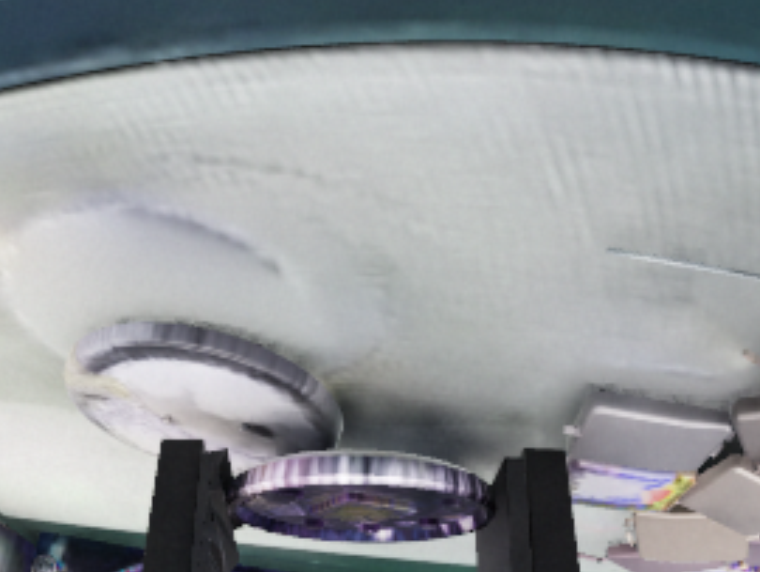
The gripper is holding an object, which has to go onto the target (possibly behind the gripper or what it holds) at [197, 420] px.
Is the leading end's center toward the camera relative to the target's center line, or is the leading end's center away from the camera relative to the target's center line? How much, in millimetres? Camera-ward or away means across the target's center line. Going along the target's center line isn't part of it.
7.4 mm toward

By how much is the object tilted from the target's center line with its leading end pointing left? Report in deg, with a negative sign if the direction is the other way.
8

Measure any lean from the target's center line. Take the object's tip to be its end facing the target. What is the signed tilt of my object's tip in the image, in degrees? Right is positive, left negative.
-8°

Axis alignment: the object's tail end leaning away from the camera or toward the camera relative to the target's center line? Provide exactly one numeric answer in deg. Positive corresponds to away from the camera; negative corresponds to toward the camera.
6

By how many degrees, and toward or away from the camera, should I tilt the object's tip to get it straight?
6 degrees, away from the camera.

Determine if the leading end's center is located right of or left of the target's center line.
right

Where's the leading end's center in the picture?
[361, 479]

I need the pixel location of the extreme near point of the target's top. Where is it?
[196, 347]

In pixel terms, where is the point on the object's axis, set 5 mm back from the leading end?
[360, 509]

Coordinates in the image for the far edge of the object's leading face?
[342, 506]

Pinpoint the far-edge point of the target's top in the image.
[198, 472]

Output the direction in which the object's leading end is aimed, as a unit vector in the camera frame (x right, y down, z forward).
[0.02, -0.96, 0.26]

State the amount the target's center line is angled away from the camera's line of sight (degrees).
66

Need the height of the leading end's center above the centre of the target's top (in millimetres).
7.6

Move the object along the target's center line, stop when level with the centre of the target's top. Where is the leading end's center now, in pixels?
[368, 437]

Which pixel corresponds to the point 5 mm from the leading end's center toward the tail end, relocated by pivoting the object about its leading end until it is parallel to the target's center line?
[357, 507]
